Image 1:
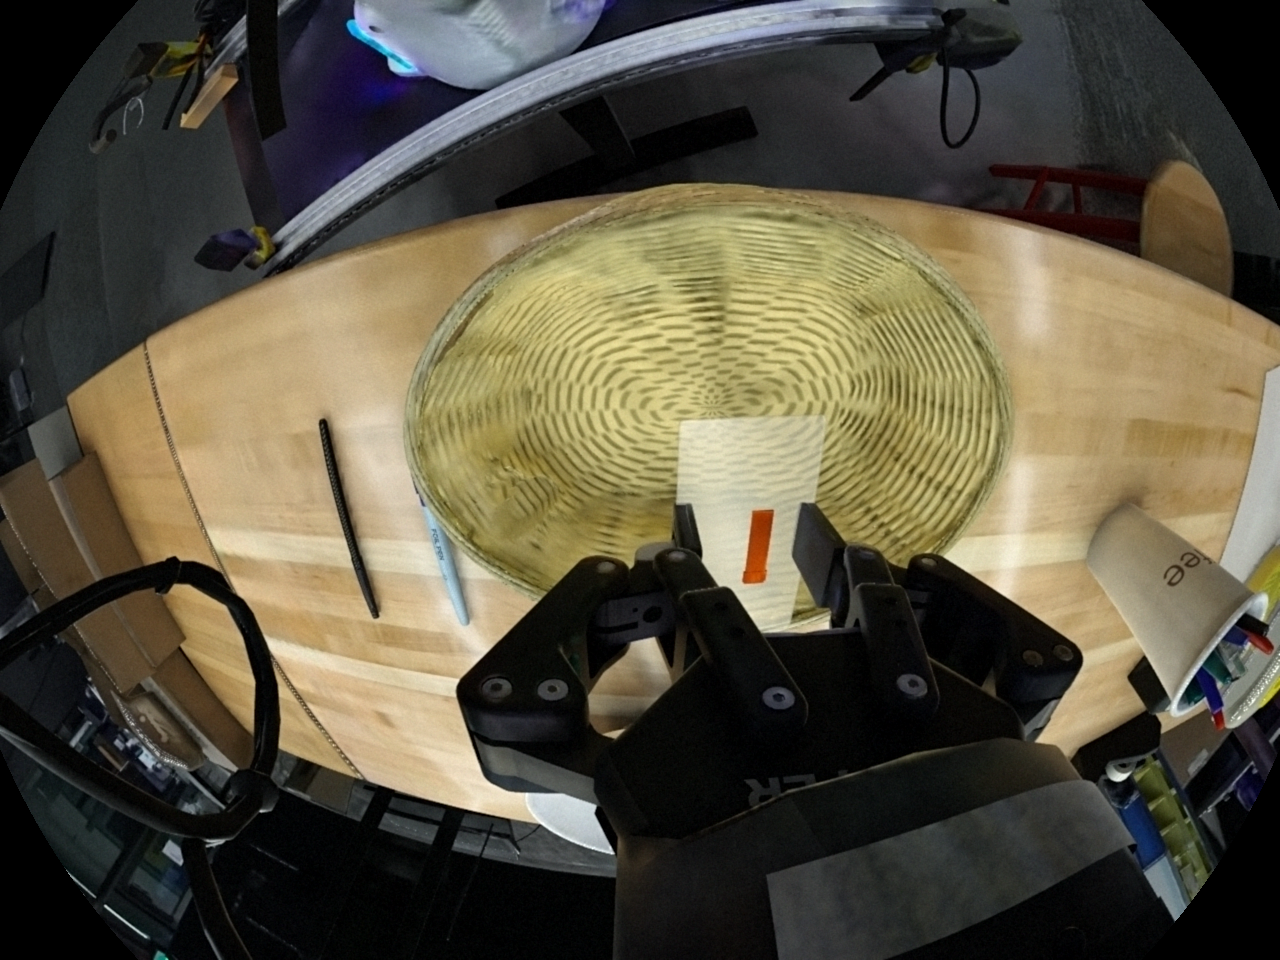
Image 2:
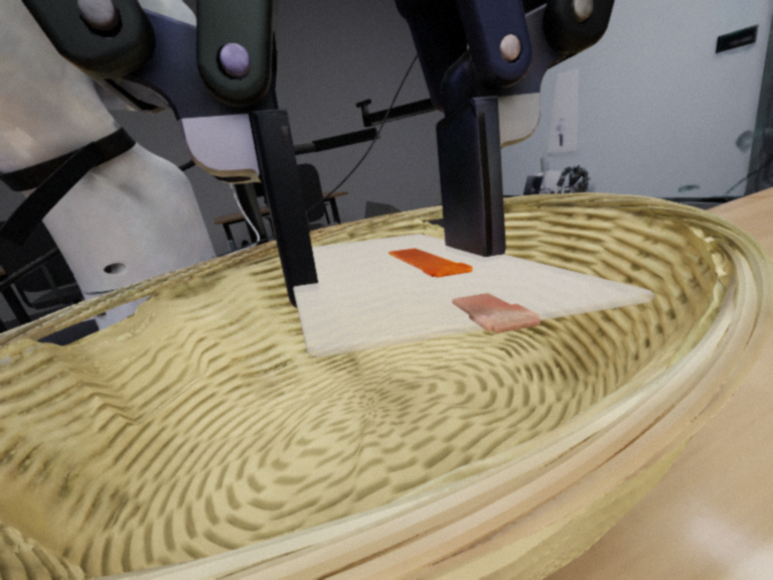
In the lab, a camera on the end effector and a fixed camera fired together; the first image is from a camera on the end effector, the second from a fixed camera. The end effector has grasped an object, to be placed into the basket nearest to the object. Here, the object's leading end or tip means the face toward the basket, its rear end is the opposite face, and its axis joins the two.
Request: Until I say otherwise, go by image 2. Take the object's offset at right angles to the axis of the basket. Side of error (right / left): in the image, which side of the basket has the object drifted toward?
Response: Right

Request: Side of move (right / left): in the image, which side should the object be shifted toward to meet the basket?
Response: Left

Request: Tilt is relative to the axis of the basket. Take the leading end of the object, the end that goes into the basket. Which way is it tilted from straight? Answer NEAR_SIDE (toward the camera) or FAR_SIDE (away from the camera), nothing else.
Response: NEAR_SIDE

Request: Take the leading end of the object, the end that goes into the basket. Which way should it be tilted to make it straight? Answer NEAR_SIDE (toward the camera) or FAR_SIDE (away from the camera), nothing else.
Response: FAR_SIDE

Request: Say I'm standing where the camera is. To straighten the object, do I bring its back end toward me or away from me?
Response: Toward

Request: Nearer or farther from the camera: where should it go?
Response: farther

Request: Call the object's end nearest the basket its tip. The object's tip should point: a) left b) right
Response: b

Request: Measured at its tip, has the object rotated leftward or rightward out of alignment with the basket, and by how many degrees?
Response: Leftward, 7°
